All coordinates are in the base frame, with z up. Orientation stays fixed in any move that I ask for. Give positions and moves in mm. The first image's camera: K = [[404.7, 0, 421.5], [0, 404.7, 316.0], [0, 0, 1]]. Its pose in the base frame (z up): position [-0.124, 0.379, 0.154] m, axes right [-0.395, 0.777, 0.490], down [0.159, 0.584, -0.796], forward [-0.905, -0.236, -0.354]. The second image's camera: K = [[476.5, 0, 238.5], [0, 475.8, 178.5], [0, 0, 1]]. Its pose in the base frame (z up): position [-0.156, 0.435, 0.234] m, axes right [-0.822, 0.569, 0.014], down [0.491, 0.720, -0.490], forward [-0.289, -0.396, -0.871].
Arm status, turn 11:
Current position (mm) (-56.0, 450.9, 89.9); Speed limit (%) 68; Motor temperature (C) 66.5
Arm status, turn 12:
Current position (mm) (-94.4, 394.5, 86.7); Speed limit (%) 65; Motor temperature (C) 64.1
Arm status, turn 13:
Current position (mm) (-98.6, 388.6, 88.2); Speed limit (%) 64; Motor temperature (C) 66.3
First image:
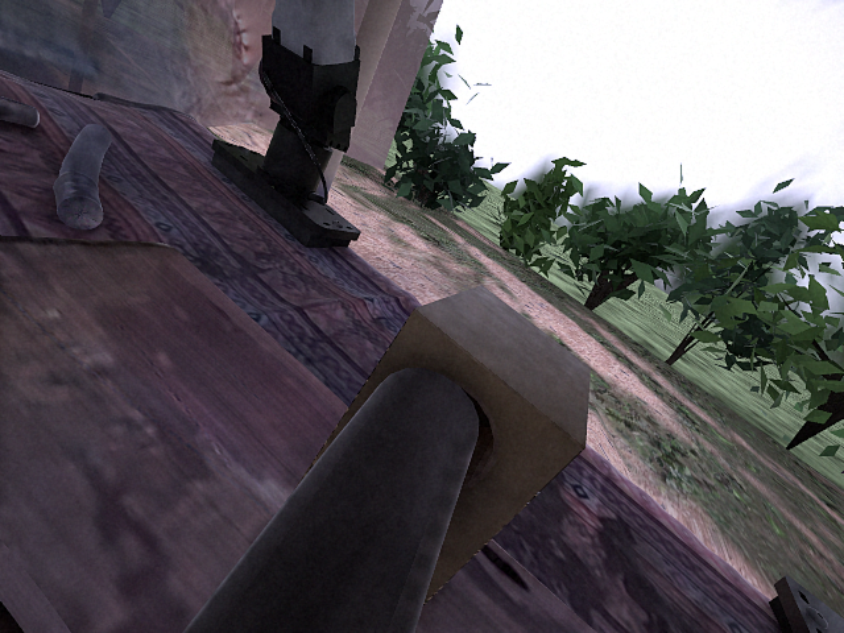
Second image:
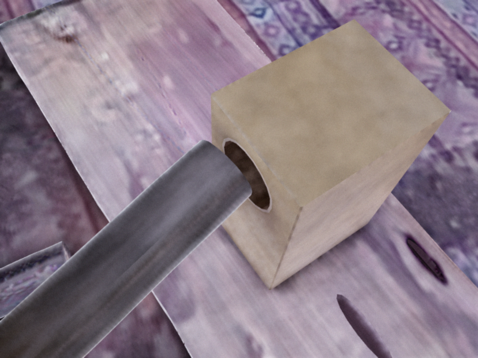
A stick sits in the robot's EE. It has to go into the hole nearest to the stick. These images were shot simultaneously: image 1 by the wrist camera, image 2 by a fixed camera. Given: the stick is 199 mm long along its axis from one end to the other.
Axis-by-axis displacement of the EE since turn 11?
(-42.6, -62.3, -1.7)
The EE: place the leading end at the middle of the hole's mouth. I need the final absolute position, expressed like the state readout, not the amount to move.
(-103.8, 392.6, 84.0)
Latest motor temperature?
66.3 C
